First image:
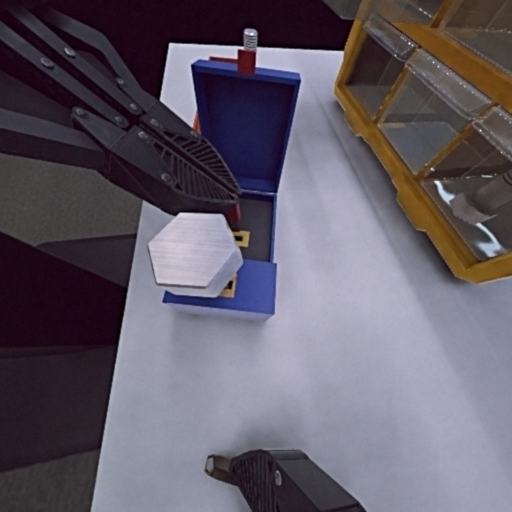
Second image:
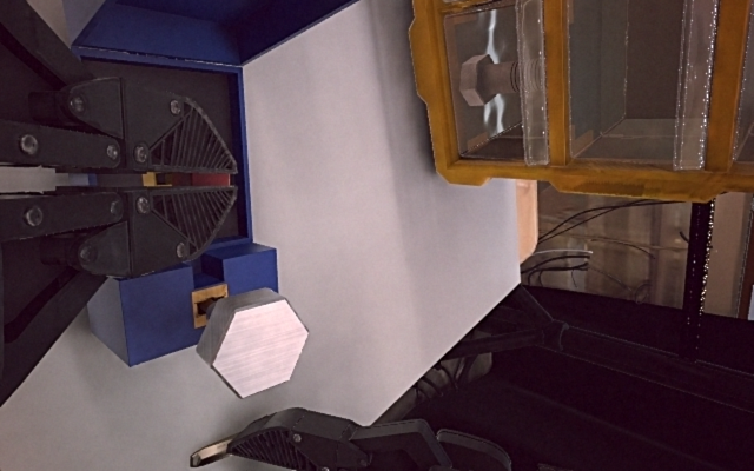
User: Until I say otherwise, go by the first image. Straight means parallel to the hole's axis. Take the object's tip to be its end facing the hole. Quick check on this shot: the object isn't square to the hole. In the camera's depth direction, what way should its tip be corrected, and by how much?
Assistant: Away from the camera, 4°

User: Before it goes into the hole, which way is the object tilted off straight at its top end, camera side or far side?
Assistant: Far side

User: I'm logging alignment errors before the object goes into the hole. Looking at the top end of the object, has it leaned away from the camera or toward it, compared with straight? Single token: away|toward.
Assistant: away

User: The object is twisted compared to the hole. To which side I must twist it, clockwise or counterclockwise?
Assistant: Counterclockwise

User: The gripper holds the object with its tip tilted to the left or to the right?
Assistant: The tip is tilted to the right.

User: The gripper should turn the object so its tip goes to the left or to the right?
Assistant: So the tip goes to the left.

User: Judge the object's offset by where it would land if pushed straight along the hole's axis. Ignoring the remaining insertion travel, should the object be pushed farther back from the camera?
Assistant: No.

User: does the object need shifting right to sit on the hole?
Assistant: yes

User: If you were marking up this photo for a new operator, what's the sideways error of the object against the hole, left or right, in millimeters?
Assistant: Left, 1.5 mm

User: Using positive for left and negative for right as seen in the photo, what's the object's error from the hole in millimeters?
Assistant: +1.5 mm
